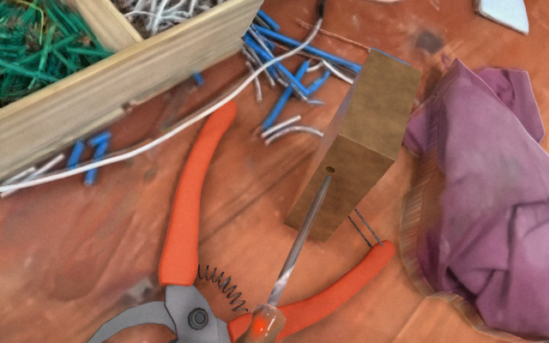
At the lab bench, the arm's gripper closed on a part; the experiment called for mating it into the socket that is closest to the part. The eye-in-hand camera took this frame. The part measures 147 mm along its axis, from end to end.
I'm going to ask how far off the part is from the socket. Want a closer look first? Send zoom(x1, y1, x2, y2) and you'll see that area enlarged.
zoom(270, 130, 370, 230)
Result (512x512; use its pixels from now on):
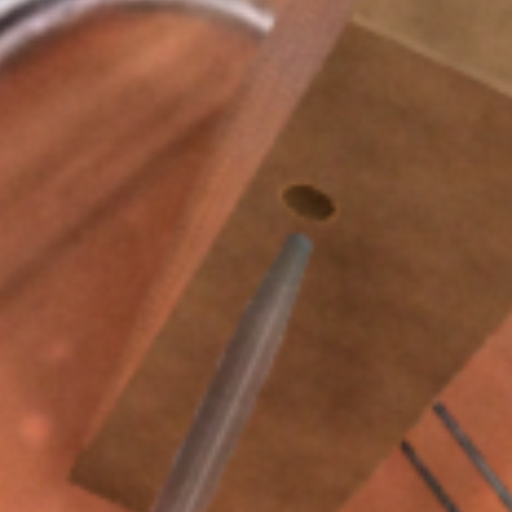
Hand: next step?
Tilt the part's back end 2 degrees right and 10 degrees closer to the camera, pivoting on its leading end. Move the part 1 mm left and 3 mm farther from the camera. Then slide it straight in.
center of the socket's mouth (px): [308, 202]
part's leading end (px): [300, 240]
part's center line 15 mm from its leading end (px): [239, 378]
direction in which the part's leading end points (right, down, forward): [0.41, -0.82, 0.39]
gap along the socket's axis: 7 mm
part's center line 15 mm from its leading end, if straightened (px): [250, 369]
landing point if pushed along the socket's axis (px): [321, 184]
